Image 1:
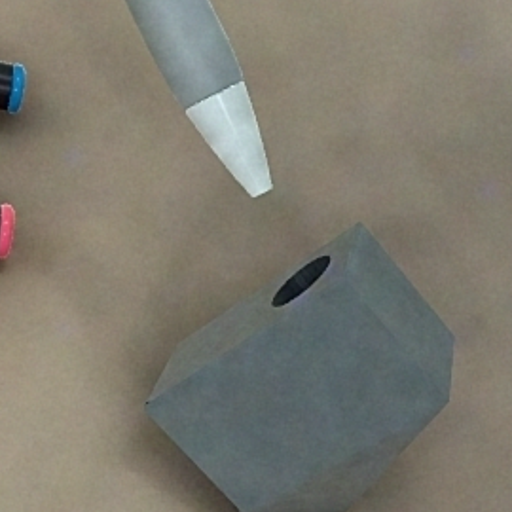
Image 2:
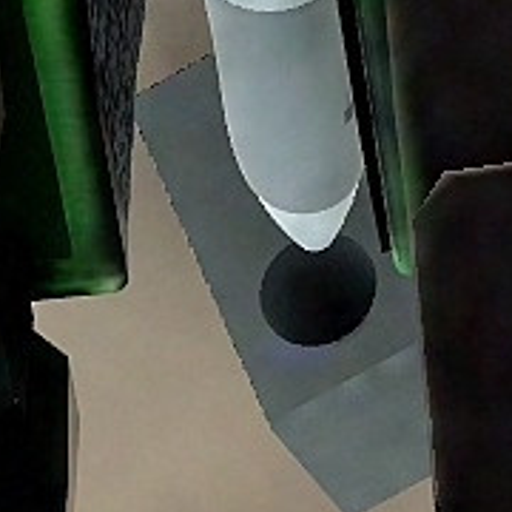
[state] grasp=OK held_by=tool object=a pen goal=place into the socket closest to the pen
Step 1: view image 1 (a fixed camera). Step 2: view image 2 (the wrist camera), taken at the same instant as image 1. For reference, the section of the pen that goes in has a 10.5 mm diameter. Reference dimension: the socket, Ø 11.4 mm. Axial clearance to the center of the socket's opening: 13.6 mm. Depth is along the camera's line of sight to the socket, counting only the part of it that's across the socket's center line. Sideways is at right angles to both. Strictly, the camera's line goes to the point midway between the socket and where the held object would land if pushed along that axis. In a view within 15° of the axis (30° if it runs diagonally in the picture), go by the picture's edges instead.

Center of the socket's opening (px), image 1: (300, 281)
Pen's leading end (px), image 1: (262, 192)
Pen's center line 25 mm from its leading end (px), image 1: (184, 36)
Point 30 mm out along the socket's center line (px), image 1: (168, 125)
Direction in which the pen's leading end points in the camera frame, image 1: [0.45, 0.88, 0.16]
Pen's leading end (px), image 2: (314, 234)
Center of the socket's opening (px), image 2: (317, 288)
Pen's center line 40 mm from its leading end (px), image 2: (282, 14)
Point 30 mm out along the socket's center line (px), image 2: (206, 134)
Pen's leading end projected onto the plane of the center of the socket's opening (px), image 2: (360, 299)
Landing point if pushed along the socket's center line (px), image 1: (320, 261)
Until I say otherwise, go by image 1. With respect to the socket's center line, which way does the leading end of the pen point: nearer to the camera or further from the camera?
Nearer
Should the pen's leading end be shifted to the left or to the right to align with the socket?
Left
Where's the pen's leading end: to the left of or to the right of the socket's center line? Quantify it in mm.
Right, 4.1 mm
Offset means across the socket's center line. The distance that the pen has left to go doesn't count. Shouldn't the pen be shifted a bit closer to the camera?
Yes
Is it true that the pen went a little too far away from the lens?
Yes
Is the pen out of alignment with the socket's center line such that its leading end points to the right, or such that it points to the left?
Left
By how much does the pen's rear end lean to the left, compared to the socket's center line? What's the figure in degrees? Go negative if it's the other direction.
-14
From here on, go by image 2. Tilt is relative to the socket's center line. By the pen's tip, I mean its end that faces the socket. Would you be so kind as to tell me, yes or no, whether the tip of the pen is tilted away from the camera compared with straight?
Yes
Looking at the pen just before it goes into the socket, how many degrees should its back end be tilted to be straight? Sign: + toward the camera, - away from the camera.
-11°
